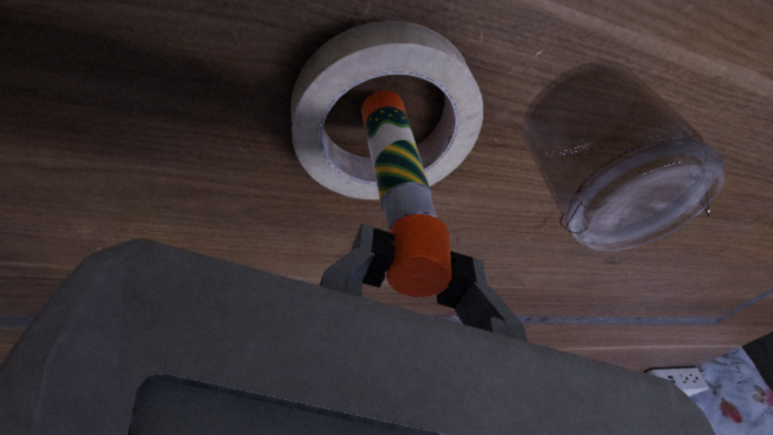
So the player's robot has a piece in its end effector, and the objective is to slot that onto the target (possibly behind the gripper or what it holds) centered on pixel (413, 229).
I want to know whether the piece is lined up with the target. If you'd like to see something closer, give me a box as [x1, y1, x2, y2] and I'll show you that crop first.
[350, 150, 530, 330]
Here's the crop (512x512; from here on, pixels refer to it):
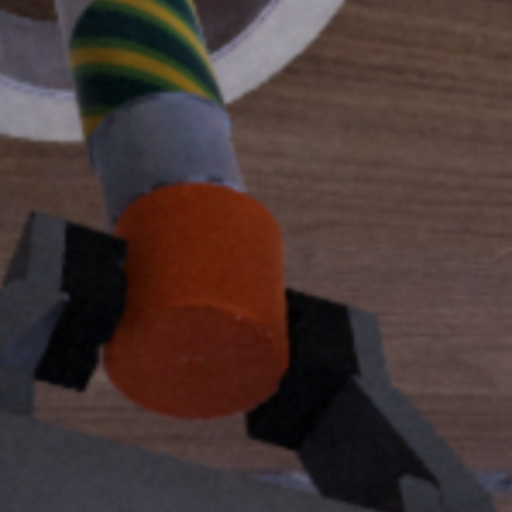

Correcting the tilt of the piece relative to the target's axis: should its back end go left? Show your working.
Leading end at (196, 244)
20 mm back along its center line: (194, 344)
If it were straight, that would be at (226, 353)
The difference has a component of 28.2 px left
At about 6.92 px/mm, that's 28.2 / 6.92 = 4.1 mm
Its back end leans asin(4.1 / 20) = 12° that way, so its leading end points right
=> No

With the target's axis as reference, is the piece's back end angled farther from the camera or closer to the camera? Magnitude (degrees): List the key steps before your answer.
If it were straight, the piece would be seen about 55° from end-on
It's seen about 46° from end-on
Its back end leans 55 - 46 = 9° closer to the camera, so its leading end points farther from the camera
=> 9° closer

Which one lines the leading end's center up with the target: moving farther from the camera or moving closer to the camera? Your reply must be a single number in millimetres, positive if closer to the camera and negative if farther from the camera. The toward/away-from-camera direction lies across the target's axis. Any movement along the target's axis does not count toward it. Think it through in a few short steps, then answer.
Leading end at (196, 244), target at (181, 225)
Gap along the axis ≈ 12.8 mm
Pushed straight on, it lands at (180, 182)
Its miss has a component of 41.9 px closer to the camera
Scale that way ≈ 3.66 px/mm
Offset = 41.9 / 3.66 = 11.4 mm
=> -11.4
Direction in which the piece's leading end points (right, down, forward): [0.07, -0.68, 0.73]
